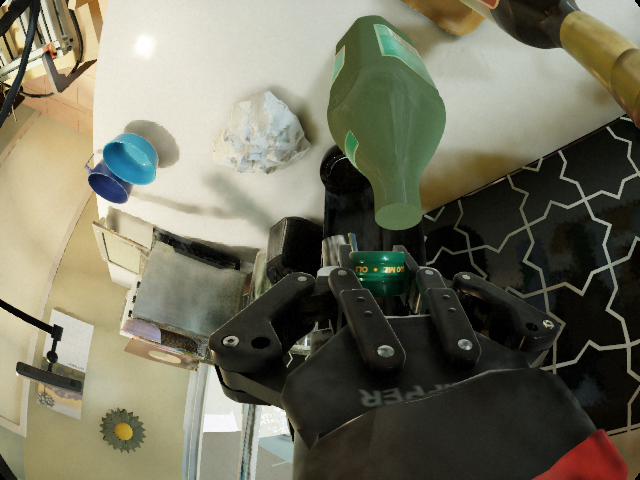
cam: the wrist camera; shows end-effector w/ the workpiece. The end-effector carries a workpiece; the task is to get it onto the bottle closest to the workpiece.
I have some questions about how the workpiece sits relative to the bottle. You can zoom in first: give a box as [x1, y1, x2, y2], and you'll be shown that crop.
[290, 170, 450, 330]
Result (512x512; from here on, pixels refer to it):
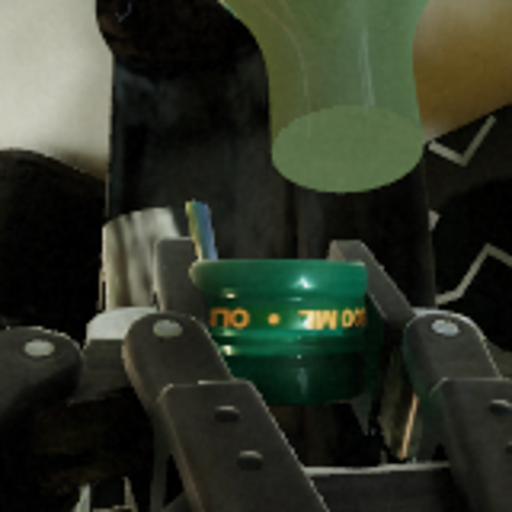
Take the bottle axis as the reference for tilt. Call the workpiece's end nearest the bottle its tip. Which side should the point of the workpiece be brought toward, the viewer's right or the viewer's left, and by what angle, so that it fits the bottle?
The viewer's left, 3°
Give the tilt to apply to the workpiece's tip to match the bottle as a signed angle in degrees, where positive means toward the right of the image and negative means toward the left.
-3°
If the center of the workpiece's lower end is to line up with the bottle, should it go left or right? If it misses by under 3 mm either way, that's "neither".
Right
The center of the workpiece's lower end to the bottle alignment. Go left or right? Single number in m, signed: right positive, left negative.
0.012
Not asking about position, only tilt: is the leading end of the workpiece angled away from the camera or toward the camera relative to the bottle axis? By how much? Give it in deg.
Toward, 26 deg
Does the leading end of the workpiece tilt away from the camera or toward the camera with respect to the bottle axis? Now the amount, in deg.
Toward, 26 deg
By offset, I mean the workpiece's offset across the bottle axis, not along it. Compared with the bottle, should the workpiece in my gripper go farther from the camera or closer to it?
It should go closer to the camera.
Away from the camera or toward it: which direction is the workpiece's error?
Away from the camera.
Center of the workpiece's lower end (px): [279, 261]
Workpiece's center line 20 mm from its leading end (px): [276, 375]
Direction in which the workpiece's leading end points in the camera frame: [0.02, -1.00, 0.05]
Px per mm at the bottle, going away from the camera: 3.4
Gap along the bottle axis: 0.011 m
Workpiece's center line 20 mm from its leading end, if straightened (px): [279, 369]
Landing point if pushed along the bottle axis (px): [278, 207]
